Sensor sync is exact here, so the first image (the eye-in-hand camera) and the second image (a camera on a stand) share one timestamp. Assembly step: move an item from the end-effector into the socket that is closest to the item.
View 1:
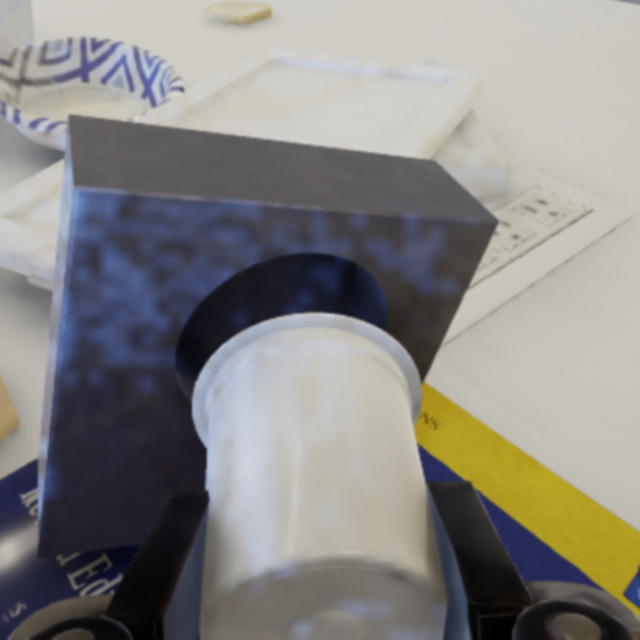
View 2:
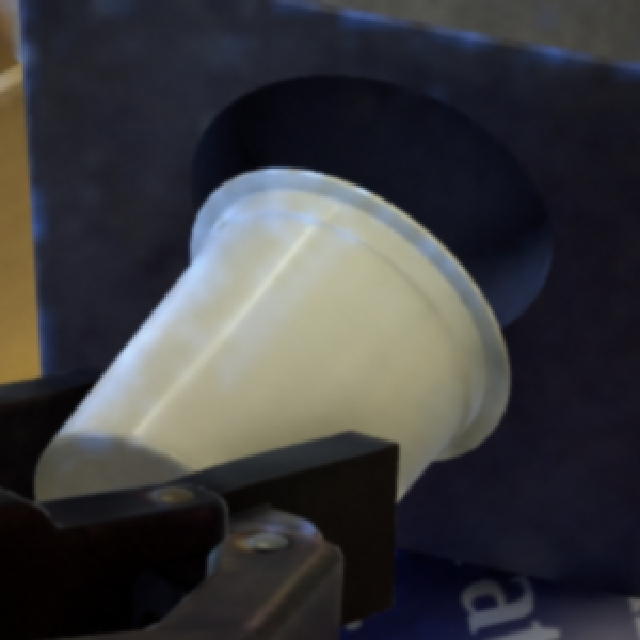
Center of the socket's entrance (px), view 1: [286, 346]
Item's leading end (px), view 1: [308, 406]
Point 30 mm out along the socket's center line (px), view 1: [333, 453]
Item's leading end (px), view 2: [349, 316]
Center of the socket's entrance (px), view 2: [369, 217]
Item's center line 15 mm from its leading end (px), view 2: [290, 389]
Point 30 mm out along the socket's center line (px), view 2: [311, 379]
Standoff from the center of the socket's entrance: 14.9 mm
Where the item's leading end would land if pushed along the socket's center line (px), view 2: [377, 237]
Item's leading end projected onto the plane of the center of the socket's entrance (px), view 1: [287, 357]

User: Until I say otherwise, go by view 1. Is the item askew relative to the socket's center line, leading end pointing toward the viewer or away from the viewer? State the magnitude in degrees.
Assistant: 9° away

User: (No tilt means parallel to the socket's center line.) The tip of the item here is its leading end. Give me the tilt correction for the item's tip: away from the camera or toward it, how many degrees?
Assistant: Toward the camera, 9°

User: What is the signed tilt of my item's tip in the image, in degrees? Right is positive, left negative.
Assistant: 13°

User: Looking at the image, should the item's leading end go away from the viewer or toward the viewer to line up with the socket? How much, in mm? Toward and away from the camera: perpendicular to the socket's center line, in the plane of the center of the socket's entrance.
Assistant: 3.5 mm toward
